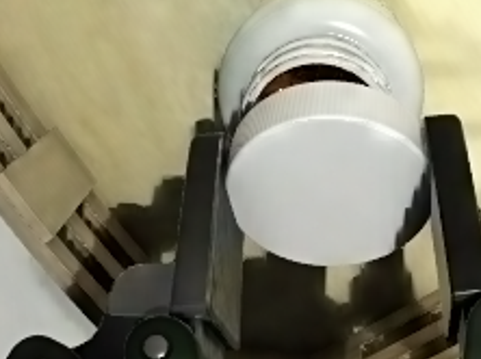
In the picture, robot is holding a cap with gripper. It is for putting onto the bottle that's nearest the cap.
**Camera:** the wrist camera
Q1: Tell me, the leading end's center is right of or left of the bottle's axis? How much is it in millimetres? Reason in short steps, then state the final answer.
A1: Leading end at [330, 163], bottle at [317, 130]
Gap along the axis ≈ 18.5 mm
Pushed straight on, it lands at [331, 130]
Its miss has a component of 13.6 px right
Scale that way ≈ 4.35 px/mm
Offset = 13.6 / 4.35 = 3.1 mm
=> right, 3.1 mm
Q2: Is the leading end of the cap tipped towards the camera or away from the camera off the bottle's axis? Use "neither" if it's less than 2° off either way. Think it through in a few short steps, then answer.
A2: If it were straight, the cap would be seen about 24° from end-on
It's seen about 42° from end-on
Its tail end leans 42 - 24 = 18° away from the camera, so its leading end points towards the camera
=> towards
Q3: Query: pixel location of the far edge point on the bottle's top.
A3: [314, 198]
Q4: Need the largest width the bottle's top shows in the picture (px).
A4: 152 px
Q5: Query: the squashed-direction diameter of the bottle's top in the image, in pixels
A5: 141 px
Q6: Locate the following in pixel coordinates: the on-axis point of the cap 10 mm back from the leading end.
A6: [330, 197]
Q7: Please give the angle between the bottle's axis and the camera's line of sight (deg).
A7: 21°
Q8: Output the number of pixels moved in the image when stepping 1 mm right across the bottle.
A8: 4.4
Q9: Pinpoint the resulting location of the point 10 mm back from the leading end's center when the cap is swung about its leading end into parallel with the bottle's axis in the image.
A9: [330, 184]
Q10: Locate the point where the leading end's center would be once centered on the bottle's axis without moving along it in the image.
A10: [315, 162]
